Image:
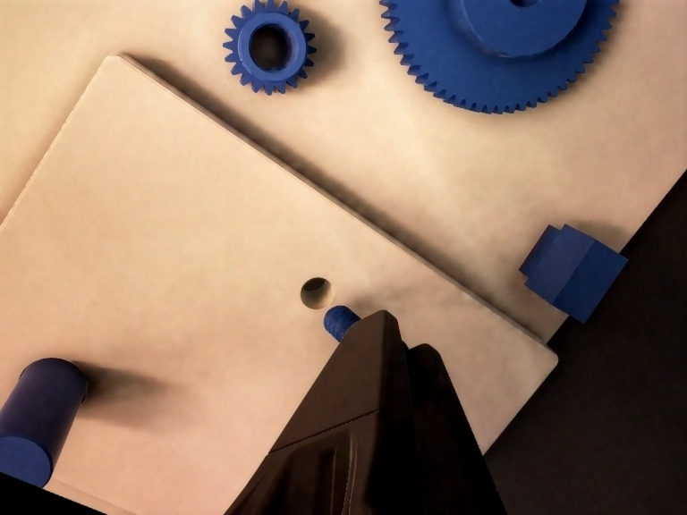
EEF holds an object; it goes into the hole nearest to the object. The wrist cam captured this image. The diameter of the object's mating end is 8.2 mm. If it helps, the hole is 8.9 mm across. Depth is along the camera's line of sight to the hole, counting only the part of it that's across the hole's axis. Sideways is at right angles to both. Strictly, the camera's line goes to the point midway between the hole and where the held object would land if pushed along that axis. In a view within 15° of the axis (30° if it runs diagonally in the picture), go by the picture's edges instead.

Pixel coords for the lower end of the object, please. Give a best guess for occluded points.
(337, 319)

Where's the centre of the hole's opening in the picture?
(317, 293)

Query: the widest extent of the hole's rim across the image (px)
34

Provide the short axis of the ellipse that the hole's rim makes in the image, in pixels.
31

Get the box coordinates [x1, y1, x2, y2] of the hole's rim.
[301, 278, 334, 309]

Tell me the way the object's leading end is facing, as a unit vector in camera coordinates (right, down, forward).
[-0.41, -0.28, 0.87]

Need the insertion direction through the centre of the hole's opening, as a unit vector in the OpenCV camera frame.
[-0.18, -0.30, 0.94]

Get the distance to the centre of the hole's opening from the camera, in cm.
17.4 cm

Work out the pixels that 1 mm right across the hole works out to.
3.7

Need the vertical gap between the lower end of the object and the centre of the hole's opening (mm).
6.2

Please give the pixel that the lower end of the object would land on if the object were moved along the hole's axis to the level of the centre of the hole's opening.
(333, 310)

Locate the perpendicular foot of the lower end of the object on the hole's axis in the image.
(320, 302)

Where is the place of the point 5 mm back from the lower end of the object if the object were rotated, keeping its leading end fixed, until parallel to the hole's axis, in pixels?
(340, 326)

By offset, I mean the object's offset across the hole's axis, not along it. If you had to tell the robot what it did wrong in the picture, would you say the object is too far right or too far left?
I'd say it's too far right.

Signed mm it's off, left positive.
-2.2 mm

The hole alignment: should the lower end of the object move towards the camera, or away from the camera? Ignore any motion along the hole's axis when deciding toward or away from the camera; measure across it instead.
towards

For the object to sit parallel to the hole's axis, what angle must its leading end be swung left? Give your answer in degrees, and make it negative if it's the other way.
-13
